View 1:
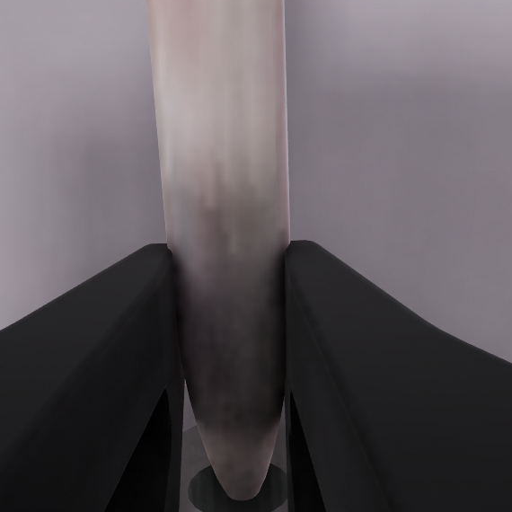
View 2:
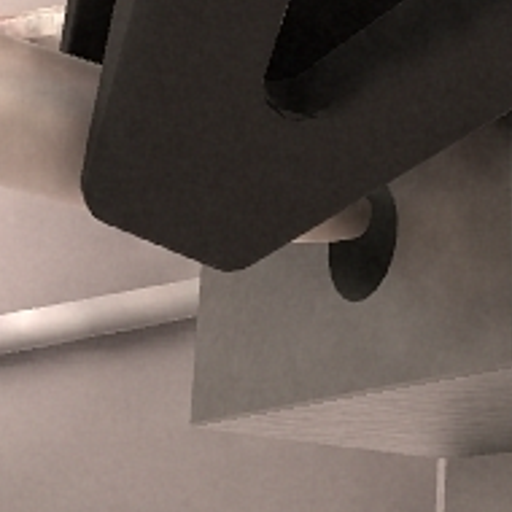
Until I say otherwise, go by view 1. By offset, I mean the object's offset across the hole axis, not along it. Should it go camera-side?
No.
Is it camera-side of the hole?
Yes.
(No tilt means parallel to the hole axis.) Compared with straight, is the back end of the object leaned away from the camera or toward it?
Toward the camera
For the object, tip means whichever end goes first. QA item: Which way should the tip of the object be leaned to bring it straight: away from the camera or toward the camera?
The tip should be leaned 4.4° toward the camera.
